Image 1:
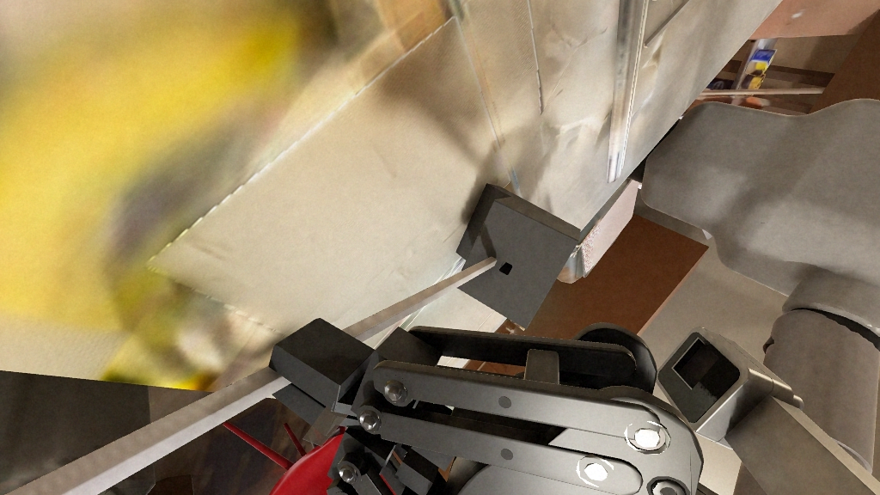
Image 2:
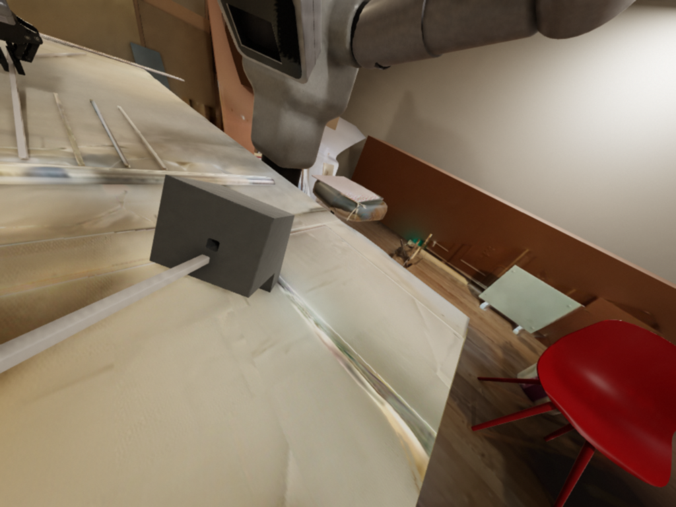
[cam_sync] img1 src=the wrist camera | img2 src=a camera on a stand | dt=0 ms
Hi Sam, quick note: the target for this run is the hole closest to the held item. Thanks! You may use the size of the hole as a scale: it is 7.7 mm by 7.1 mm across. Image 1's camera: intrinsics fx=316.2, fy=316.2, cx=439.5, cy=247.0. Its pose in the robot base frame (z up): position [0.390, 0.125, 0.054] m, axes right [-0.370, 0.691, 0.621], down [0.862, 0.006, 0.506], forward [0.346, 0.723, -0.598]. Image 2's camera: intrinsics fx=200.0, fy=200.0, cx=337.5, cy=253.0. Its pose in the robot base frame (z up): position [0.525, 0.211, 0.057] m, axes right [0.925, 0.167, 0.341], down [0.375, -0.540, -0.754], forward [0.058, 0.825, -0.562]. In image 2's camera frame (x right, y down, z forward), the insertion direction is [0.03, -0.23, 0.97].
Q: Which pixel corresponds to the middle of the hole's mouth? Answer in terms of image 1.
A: (505,268)
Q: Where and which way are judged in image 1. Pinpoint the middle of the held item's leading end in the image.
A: (492,261)
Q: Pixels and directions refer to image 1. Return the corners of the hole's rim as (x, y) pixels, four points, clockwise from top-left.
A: (503,260), (513,265), (507,275), (498,270)
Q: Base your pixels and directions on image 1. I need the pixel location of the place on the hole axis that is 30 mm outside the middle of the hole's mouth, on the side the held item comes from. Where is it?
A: (493,280)
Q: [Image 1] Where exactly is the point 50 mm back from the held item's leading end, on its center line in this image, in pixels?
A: (458,279)
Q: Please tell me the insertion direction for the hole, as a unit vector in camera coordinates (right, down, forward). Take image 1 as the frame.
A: [0.42, -0.18, 0.89]
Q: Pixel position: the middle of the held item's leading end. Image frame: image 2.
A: (205,259)
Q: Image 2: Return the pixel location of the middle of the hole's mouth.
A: (212,244)
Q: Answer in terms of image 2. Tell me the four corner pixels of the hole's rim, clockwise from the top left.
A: (208,237), (220,242), (217,252), (205,247)
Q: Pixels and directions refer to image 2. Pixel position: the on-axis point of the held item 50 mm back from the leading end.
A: (116,302)
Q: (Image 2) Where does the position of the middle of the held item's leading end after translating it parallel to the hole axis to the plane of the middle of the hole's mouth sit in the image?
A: (208,257)
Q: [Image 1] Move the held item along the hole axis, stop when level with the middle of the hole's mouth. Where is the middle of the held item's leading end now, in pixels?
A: (493,260)
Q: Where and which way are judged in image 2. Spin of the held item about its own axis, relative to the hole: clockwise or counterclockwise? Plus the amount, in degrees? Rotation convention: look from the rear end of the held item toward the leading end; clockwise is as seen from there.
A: Can't tell exactly from this view: probably between 20° clockwise and 9° counterclockwise. I'd look again from closer, or from another side.
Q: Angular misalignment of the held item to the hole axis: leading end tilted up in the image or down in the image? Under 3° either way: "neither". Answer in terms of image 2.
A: up
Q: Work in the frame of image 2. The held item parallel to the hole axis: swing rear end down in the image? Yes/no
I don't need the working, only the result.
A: no
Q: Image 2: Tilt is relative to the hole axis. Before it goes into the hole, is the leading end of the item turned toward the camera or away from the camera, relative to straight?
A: toward
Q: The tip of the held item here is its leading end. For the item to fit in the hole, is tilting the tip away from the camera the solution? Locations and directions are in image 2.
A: Yes
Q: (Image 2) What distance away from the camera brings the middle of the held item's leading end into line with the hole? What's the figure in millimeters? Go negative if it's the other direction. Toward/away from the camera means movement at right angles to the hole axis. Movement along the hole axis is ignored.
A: -6.5
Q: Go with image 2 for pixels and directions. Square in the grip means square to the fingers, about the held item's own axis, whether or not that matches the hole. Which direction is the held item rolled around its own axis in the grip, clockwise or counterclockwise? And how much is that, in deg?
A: Unclear from this view: somewhere between 20° clockwise and 9° counterclockwise. I'd look again from closer, or from another side.
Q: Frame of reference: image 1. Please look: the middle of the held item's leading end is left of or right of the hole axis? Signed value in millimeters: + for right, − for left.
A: -8.2
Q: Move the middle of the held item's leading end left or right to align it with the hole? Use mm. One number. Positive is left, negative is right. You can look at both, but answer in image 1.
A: -8.2
